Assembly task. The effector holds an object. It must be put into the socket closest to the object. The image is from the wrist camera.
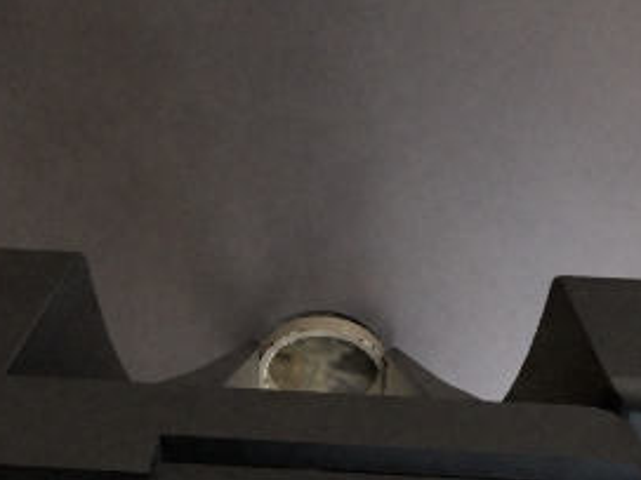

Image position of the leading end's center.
[323, 366]

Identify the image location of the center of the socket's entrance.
[321, 363]

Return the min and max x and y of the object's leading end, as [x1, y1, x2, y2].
[257, 315, 389, 413]

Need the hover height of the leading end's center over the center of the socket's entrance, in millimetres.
2.3 mm

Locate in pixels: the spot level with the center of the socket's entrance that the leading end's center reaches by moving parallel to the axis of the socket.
[323, 357]

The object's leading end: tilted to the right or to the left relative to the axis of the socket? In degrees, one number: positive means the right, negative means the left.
0

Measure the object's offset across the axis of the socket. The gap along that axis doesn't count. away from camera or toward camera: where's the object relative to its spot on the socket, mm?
toward camera, 1.8 mm

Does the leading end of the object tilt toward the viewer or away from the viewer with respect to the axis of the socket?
toward

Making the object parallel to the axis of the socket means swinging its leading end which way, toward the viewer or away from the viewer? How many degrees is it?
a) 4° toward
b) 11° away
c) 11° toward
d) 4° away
d
